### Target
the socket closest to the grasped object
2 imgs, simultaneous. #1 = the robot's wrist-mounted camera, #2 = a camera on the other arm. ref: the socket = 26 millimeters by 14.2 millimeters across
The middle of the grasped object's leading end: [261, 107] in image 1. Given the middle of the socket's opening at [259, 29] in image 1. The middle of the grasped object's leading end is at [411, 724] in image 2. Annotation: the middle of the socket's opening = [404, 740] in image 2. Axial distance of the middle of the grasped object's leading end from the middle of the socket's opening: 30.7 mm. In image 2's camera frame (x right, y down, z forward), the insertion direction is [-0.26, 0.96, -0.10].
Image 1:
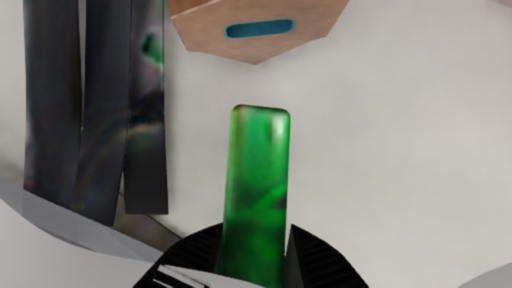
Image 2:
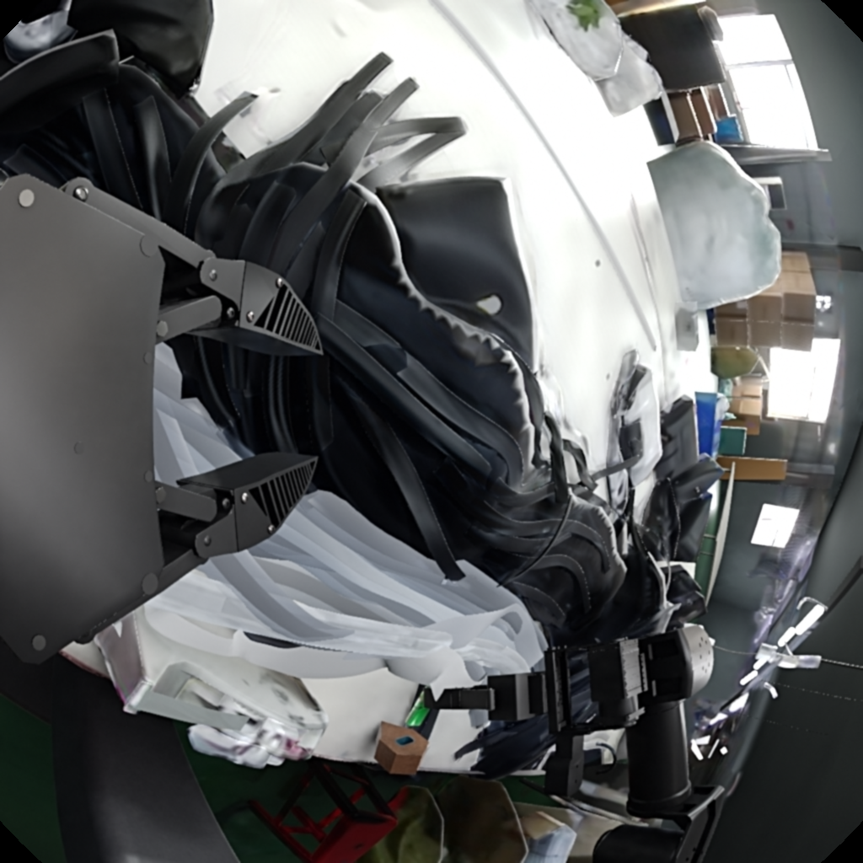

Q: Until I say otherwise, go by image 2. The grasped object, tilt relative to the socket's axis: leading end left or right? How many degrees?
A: 11° left
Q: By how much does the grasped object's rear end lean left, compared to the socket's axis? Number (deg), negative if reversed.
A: -11
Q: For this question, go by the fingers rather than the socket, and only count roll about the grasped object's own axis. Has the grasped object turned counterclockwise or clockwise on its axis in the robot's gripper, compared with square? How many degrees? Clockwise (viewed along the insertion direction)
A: 7° clockwise
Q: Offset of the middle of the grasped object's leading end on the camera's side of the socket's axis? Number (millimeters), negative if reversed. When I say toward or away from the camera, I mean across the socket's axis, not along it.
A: -2.5
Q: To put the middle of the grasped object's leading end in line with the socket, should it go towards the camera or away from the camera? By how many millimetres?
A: 2.5 mm towards
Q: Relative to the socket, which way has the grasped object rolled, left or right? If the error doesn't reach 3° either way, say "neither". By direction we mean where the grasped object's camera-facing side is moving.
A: left
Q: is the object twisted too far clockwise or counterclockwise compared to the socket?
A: clockwise
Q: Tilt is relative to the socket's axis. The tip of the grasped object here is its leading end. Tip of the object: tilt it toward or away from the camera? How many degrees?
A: Away, 6°
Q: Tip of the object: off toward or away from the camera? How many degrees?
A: Toward, 6°
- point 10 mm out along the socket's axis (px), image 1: [262, 54]
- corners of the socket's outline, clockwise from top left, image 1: [225, 25], [295, 18], [290, 32], [227, 38]
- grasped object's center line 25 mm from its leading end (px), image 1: [256, 172]
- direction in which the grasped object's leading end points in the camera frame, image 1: [0.07, -0.99, 0.14]
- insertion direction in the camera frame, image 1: [-0.12, -0.99, 0.05]
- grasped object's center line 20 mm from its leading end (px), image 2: [418, 714]
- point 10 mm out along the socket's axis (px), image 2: [406, 735]
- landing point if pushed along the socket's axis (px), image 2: [406, 740]
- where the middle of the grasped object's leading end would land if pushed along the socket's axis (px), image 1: [251, 29]
